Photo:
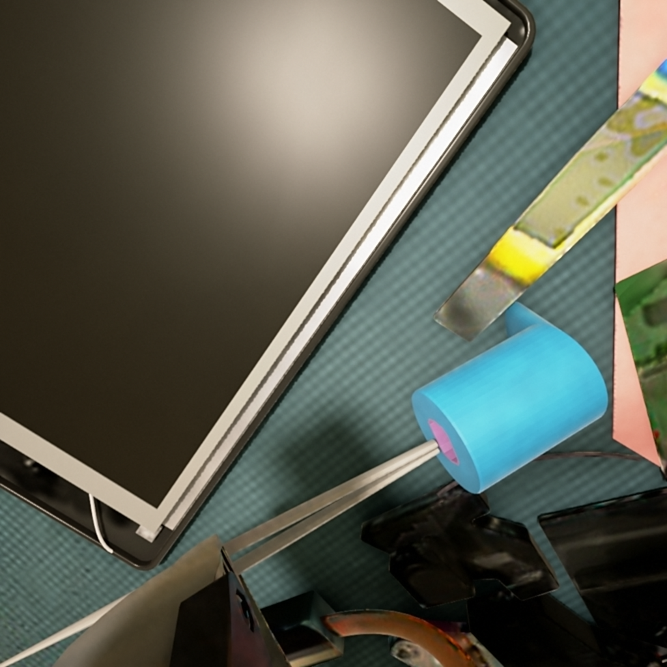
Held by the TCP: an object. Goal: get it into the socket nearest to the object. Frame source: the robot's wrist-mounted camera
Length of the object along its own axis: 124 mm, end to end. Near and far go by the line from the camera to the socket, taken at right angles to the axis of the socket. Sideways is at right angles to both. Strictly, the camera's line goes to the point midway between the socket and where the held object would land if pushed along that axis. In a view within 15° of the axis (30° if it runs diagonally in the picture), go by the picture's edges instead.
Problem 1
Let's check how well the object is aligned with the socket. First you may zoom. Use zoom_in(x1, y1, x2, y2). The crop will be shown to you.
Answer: zoom_in(360, 390, 500, 530)
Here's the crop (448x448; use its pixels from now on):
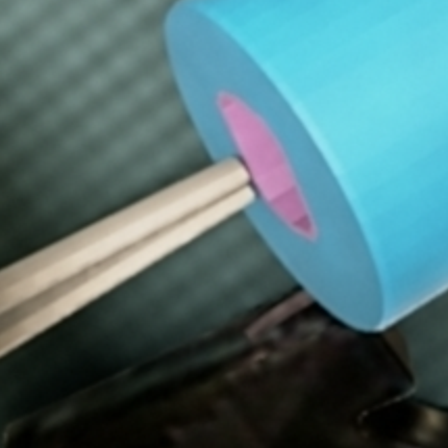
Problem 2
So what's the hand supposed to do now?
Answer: Move the object 4.8 mm toward the viewer. Then slide it straight in.
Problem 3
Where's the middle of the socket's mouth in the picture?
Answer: (266, 164)
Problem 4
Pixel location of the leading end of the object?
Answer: (243, 177)
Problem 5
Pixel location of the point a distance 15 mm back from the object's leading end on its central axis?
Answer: (82, 267)
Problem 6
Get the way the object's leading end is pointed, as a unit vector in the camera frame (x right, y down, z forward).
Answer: [0.89, -0.43, 0.18]
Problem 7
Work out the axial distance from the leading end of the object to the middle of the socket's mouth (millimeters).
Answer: 0.8
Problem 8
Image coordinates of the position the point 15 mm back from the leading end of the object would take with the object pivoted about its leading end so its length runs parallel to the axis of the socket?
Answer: (84, 271)
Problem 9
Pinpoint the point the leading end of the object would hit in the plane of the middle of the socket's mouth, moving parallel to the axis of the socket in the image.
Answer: (252, 172)
